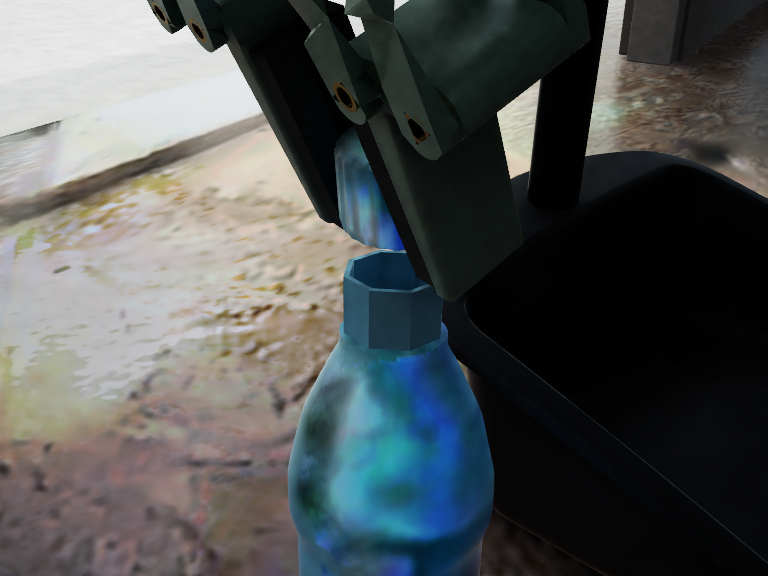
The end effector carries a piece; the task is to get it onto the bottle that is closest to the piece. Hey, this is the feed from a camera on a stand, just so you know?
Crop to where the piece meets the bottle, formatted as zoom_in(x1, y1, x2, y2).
zoom_in(280, 150, 540, 410)
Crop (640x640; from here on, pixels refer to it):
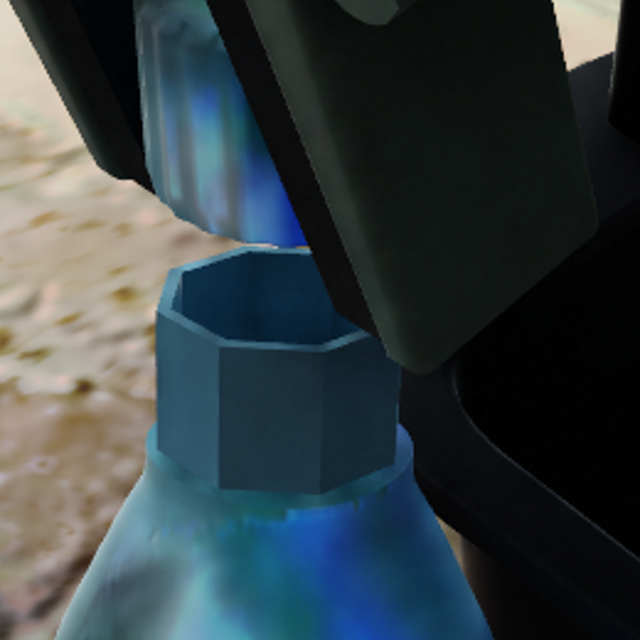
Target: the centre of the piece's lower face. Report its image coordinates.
(315, 164)
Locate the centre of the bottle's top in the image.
(282, 296)
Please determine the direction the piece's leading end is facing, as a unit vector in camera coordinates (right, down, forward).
[0.06, 0.84, 0.54]
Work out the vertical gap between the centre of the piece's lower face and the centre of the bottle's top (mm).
18.5 mm
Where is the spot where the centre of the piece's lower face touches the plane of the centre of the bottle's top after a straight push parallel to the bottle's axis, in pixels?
(310, 340)
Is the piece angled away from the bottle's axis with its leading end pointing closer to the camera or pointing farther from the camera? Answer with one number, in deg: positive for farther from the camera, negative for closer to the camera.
7
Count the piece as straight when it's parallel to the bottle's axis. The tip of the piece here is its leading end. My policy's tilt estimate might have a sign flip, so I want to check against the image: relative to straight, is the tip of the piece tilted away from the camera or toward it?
The tip is tilted away from the camera.
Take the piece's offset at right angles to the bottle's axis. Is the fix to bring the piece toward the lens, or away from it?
Away from the lens, 10.1 mm.
